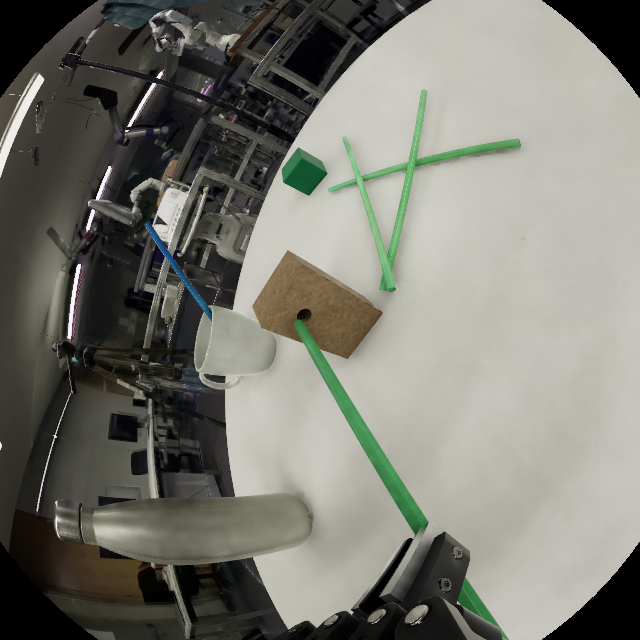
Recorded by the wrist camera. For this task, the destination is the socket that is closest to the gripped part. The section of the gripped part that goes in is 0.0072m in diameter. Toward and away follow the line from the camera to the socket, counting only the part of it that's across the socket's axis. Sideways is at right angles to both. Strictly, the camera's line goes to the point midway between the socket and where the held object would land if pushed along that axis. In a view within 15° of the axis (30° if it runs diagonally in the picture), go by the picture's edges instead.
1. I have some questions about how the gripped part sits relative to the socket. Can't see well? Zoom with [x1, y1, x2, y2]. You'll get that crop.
[240, 260, 340, 360]
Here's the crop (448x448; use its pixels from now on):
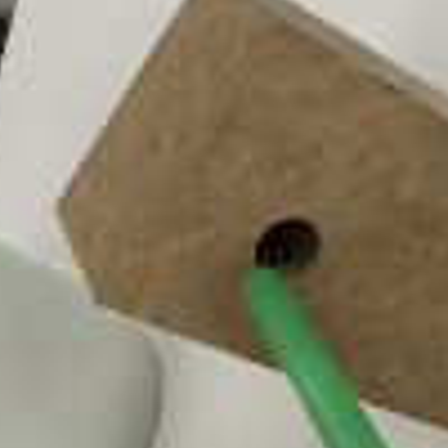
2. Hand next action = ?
Tilt the gripped part's rear end 2° right and 2° farther from the camera, pivoting on its leading end. Move the gripped part 6.8 mm right and 2.7 mm closer to the camera. Then push it straight in.
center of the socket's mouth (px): (288, 248)
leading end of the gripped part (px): (262, 286)
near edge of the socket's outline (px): (272, 225)
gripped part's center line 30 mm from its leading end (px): (327, 398)
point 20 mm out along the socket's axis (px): (338, 317)
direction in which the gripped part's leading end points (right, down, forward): [-0.37, -0.52, 0.78]
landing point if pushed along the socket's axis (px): (260, 283)
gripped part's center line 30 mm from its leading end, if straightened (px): (338, 398)
